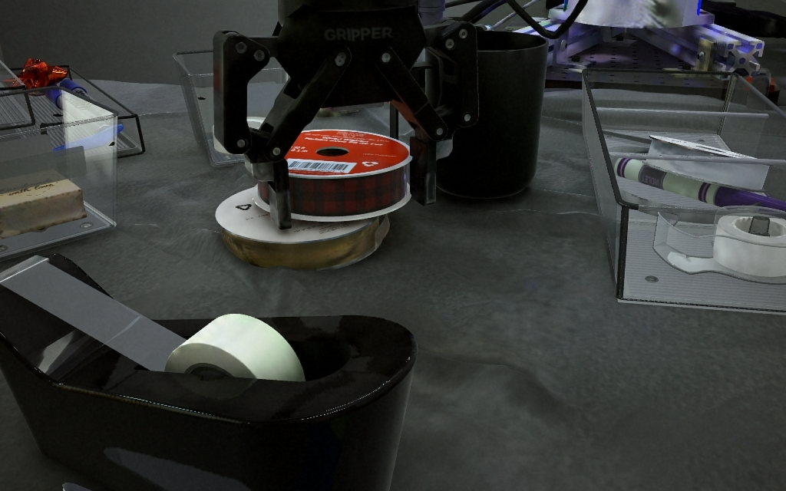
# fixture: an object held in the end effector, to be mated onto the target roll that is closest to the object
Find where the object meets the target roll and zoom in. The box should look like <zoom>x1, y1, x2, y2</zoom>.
<zoom>200, 120, 480, 400</zoom>
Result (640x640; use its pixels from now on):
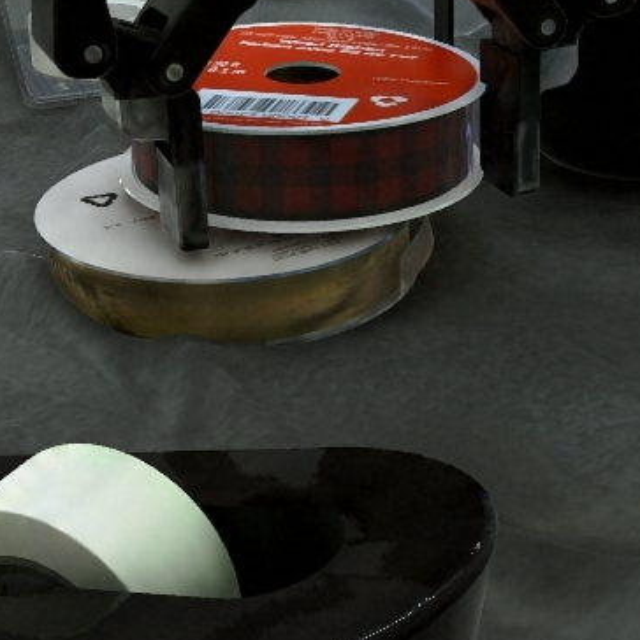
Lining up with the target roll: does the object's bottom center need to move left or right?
left
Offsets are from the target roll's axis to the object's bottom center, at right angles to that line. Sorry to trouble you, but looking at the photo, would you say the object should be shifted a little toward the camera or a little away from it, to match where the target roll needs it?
toward
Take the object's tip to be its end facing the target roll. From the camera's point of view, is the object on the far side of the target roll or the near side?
The far side
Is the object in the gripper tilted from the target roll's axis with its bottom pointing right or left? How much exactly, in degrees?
left, 1°
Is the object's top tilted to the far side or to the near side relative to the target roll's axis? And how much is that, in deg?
far side, 1°
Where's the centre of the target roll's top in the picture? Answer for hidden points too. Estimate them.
(277, 185)
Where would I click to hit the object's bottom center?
(303, 164)
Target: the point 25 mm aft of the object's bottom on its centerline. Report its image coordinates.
(301, 76)
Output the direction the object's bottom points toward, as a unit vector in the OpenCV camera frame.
[-0.01, 0.91, 0.41]
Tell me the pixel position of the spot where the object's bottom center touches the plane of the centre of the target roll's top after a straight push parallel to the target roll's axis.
(304, 171)
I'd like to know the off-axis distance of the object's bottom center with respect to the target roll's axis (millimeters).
12 mm
